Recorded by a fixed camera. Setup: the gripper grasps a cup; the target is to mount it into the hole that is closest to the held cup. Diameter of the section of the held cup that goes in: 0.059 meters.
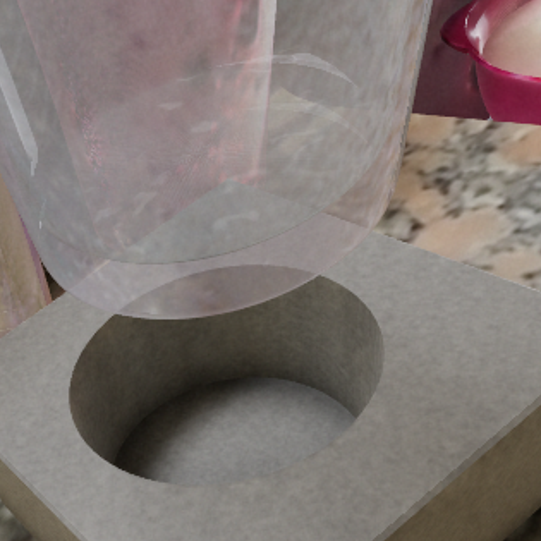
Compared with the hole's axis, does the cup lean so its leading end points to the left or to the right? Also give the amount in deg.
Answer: 0°
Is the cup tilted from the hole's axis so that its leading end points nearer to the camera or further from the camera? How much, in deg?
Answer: 3° further
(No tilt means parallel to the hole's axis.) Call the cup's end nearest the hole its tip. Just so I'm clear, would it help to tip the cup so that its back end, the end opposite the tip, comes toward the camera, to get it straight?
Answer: No
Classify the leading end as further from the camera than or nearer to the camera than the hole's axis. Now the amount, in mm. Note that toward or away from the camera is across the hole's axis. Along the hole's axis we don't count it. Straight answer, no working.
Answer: 1 mm nearer
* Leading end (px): (207, 204)
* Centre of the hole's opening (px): (216, 362)
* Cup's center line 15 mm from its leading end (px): (194, 104)
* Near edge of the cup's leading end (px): (226, 320)
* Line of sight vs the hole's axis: 49°
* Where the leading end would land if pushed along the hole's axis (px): (229, 362)
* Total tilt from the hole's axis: 3°
